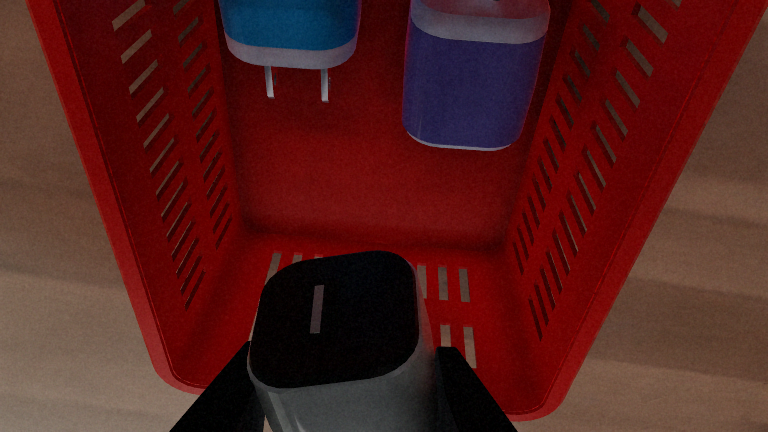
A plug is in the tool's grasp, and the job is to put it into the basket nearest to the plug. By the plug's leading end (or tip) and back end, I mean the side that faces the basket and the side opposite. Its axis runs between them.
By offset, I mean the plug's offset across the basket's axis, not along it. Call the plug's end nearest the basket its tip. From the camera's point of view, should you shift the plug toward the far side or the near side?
The near side
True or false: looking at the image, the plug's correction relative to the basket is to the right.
True
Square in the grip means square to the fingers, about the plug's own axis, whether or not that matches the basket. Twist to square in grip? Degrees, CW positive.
+13°
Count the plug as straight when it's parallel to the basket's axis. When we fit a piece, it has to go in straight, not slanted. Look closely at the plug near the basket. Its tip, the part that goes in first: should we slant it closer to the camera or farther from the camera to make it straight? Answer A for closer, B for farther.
A
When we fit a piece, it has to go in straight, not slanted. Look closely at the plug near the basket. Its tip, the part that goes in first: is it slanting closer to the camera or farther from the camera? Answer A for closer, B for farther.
B
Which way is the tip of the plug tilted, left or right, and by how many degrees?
Left, 3 degrees
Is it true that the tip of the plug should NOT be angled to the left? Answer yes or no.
yes
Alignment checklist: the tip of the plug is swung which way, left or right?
left
